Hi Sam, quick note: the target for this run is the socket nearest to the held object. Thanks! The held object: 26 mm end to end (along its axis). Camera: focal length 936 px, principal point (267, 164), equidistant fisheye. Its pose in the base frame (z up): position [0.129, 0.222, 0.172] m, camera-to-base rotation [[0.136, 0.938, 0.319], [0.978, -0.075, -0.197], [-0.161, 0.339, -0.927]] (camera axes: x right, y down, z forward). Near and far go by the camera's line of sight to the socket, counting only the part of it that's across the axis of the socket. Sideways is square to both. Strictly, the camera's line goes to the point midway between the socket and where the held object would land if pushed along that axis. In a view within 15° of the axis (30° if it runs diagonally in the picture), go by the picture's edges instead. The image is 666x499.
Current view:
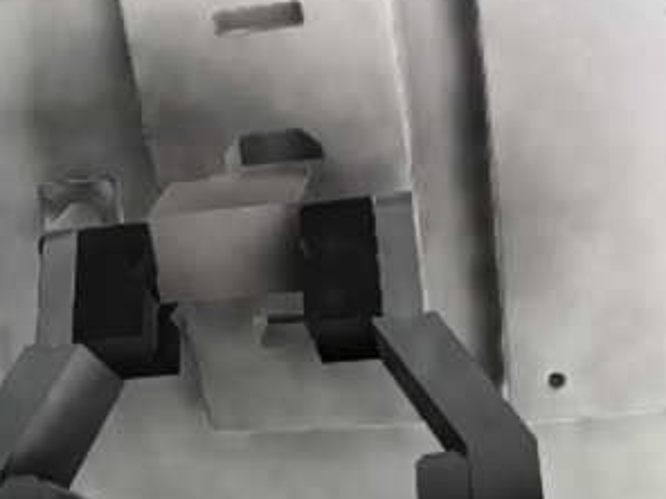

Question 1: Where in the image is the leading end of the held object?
(253, 196)

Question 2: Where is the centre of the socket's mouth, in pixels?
(274, 157)

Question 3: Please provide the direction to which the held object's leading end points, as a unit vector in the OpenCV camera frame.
[0.11, -0.26, 0.96]

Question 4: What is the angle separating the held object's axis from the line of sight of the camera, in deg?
18.4°

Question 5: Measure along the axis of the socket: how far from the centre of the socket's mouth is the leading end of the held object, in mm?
30.9 mm

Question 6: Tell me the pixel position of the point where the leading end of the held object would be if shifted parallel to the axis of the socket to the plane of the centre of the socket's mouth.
(282, 135)

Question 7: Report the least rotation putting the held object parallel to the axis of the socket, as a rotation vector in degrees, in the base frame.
[4, 5, 0]

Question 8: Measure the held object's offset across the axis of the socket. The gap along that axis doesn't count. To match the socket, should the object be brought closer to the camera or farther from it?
Farther

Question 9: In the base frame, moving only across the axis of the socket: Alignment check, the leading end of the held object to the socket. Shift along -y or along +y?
-y

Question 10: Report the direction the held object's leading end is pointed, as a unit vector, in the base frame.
[0.08, -0.07, -0.99]

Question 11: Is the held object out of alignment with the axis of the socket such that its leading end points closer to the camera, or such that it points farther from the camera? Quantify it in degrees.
farther, 5.9°

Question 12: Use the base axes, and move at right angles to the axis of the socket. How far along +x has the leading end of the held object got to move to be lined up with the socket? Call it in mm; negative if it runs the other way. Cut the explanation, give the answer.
+4.2

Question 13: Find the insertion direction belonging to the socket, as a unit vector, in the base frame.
[0.00, 0.00, -1.00]
